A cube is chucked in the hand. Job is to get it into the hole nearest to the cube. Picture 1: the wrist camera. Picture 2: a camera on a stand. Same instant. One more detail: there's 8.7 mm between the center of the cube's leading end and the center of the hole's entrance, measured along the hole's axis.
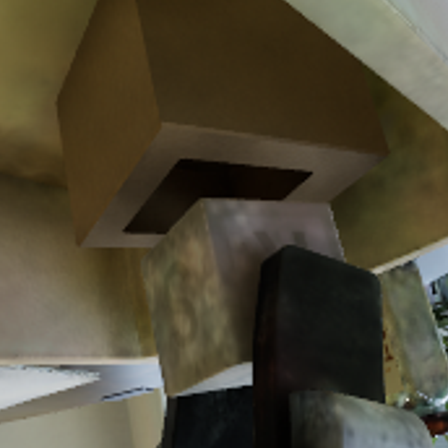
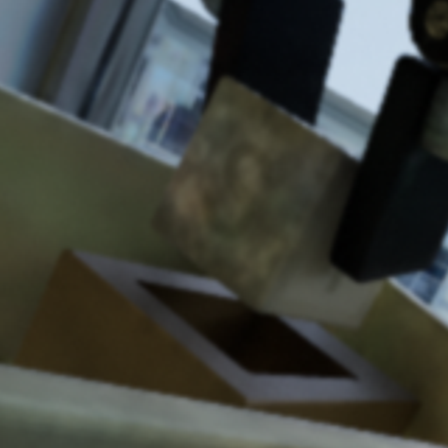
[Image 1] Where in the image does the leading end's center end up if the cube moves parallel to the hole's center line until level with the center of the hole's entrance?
[222, 194]
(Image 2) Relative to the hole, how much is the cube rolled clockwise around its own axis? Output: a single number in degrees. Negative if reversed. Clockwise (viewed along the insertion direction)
-1
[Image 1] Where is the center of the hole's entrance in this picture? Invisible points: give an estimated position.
[215, 203]
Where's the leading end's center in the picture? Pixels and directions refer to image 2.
[258, 282]
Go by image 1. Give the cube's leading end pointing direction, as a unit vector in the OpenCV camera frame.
[-0.22, -0.94, 0.27]
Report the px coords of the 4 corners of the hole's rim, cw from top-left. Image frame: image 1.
[180, 157], [315, 171], [240, 236], [120, 233]
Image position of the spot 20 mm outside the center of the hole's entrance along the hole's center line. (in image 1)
[235, 289]
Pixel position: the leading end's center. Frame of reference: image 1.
[231, 231]
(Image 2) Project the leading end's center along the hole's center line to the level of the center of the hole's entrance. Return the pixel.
[239, 321]
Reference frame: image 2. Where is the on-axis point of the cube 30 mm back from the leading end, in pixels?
[334, 142]
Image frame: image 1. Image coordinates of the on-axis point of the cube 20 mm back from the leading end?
[253, 323]
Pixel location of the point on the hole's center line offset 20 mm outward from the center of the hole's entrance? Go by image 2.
[301, 241]
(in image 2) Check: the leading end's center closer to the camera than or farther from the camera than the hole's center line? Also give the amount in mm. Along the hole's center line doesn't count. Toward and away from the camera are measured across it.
Farther, 2.4 mm
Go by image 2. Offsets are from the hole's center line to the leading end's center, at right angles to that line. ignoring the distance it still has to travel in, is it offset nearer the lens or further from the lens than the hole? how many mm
further from the lens, 2.4 mm
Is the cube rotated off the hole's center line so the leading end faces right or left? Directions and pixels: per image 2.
Left
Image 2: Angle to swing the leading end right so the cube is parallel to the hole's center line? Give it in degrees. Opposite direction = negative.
2
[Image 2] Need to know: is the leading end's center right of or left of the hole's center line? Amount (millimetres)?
Left, 3.4 mm
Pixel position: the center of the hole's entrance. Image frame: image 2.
[255, 333]
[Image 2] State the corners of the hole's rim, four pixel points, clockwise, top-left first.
[132, 279], [259, 303], [361, 379], [248, 373]
